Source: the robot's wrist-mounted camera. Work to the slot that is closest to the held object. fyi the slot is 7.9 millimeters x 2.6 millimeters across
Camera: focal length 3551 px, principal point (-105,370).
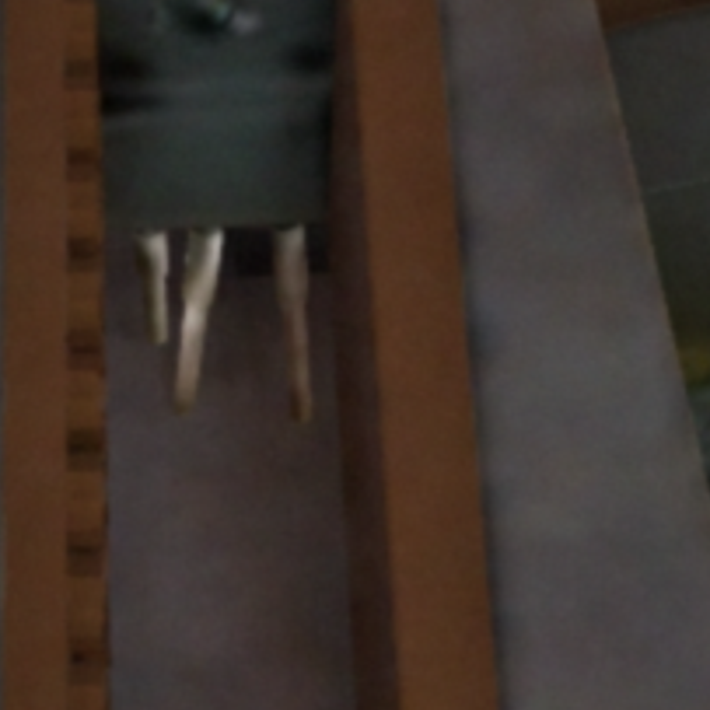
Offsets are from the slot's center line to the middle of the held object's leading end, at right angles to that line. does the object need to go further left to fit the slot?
no
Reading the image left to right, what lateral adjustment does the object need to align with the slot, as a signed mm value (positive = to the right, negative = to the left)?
+3.6 mm
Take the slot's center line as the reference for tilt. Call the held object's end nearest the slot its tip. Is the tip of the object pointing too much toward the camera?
Yes
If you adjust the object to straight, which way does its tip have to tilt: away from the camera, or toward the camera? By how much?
Away from the camera, 4 degrees
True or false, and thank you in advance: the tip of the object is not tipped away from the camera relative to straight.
True
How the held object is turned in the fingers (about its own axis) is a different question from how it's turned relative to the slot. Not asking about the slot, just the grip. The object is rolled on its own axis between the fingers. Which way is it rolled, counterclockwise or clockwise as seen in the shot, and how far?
Clockwise, 3°
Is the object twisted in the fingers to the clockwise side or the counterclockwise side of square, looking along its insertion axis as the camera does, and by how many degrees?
the clockwise side, 3 degrees
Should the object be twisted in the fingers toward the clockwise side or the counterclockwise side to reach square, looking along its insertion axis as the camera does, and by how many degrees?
the counterclockwise side, 3 degrees
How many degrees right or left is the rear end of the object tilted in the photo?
2° right.
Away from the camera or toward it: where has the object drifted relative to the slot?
Toward it
